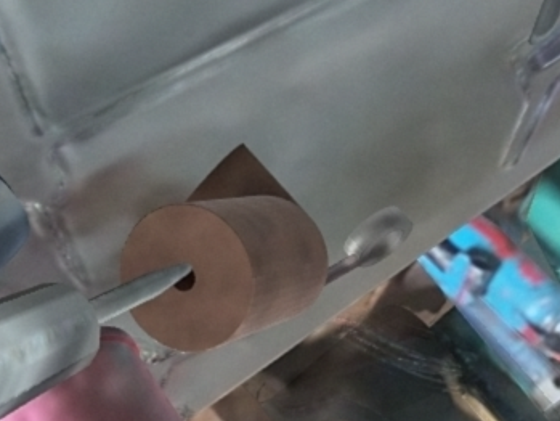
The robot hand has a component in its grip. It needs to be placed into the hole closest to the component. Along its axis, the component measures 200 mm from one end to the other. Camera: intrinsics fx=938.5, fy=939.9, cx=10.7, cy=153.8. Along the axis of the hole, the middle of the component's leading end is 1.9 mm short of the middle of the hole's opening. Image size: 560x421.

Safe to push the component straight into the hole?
Not yet. Tilt the component's back end 5 degrees toward the top of the picture and 4 degrees further from the camera, pivoting on its leading end. Move the component 3 mm toward the bottom of the picture and 3 mm further from the camera. Then slide it straight in.
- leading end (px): [186, 267]
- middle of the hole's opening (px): [183, 277]
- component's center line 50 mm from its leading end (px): [105, 306]
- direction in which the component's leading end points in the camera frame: [0.53, -0.07, 0.85]
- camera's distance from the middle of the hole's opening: 26.4 cm
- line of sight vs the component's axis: 24 degrees
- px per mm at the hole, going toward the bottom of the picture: 3.7
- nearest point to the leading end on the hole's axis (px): [179, 278]
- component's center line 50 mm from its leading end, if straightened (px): [87, 289]
